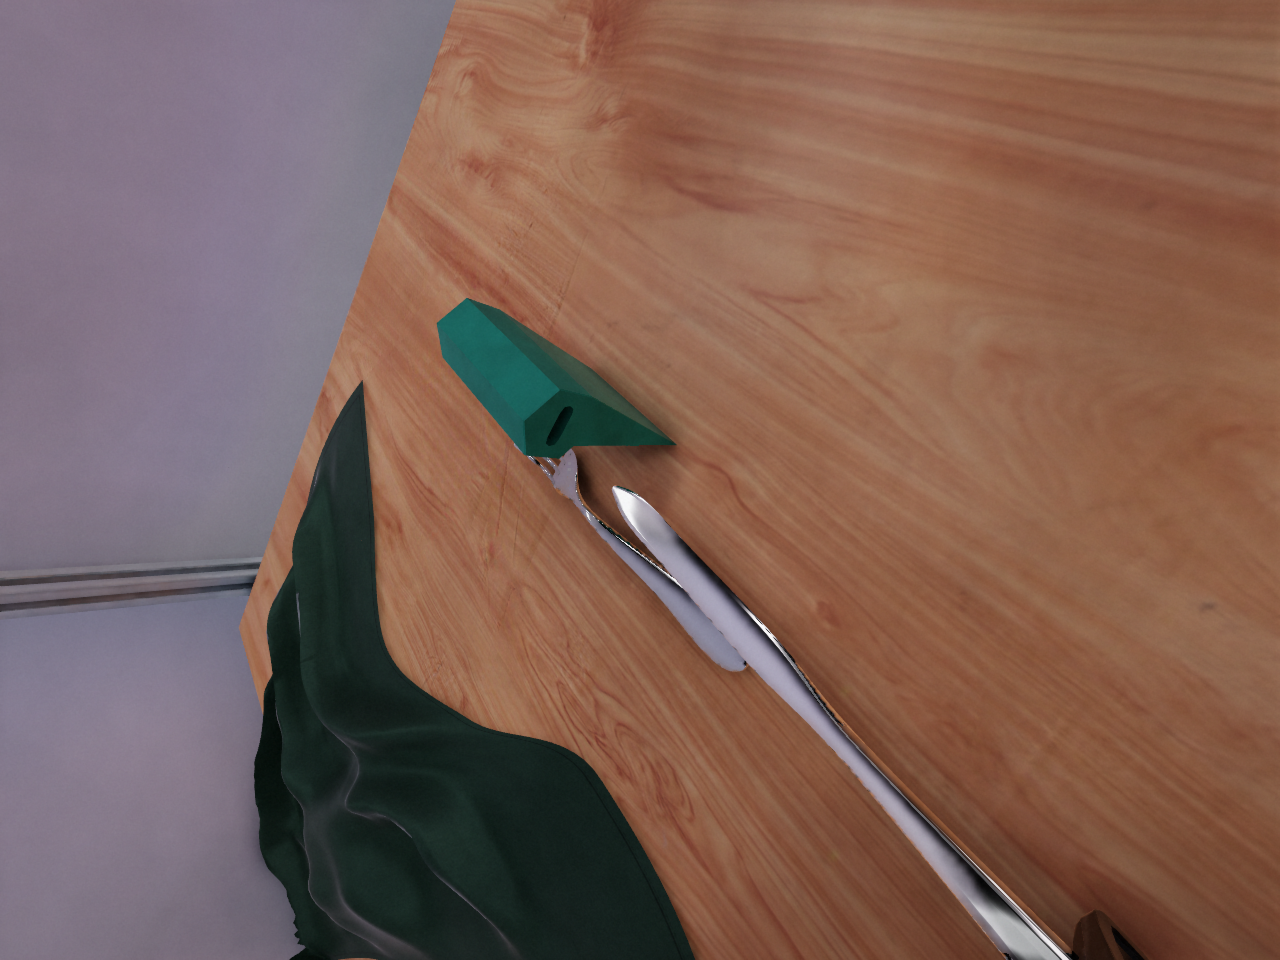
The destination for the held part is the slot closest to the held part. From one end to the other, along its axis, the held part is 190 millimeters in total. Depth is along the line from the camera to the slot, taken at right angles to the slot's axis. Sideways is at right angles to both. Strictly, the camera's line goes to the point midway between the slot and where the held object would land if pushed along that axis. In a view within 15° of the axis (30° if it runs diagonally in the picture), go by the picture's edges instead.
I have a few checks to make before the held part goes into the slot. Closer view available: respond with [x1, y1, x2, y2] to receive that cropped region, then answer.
[500, 370, 750, 620]
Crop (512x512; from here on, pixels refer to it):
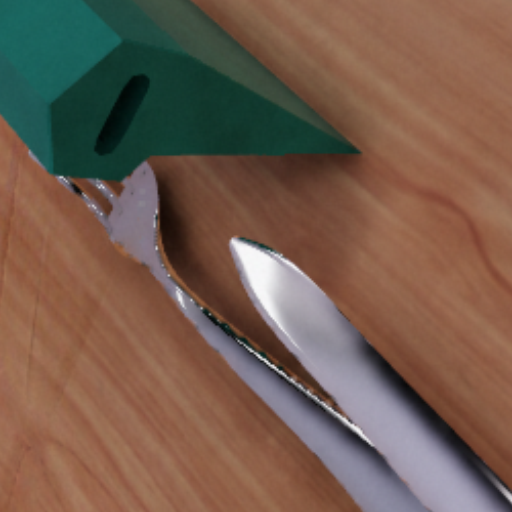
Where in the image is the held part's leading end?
(232, 240)
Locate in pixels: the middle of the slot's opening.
(121, 115)
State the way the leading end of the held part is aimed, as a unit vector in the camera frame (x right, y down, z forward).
[-0.59, -0.62, 0.51]
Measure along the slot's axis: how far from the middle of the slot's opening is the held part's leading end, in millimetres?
14.3 mm
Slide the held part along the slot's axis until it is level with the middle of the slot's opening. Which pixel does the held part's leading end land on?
(184, 189)
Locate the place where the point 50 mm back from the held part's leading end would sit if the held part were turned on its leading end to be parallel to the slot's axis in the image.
(439, 461)
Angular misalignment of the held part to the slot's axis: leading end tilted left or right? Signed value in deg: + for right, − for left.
1
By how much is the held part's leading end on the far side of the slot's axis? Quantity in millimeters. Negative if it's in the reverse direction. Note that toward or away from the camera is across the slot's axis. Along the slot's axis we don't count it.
24.6
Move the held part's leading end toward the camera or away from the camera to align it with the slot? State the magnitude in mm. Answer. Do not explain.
toward, 24.6 mm
